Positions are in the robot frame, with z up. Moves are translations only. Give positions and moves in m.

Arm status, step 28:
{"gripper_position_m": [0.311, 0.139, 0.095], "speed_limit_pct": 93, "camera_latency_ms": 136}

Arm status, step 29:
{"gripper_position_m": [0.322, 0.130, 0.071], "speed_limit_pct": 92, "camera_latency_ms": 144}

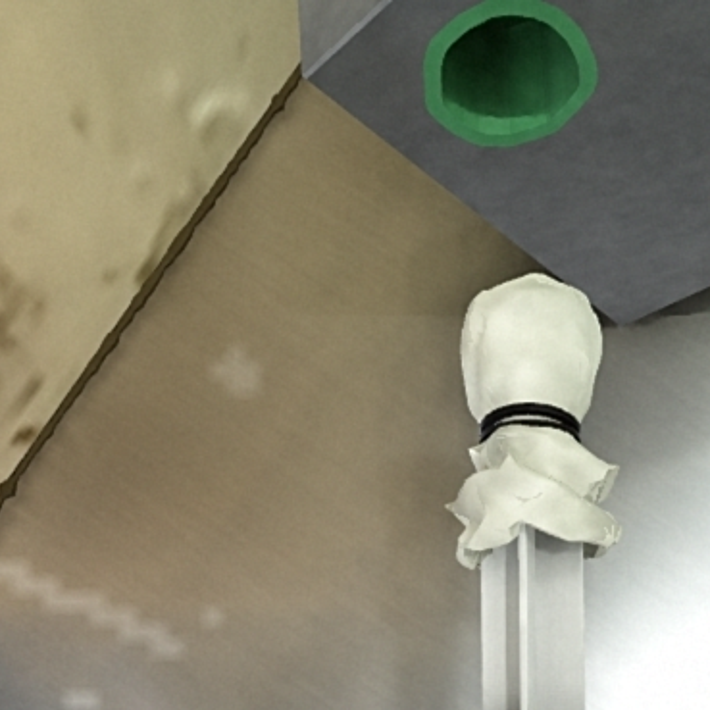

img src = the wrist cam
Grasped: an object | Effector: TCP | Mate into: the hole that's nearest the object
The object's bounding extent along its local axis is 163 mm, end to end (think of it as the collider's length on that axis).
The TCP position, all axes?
[0.322, 0.130, 0.071]
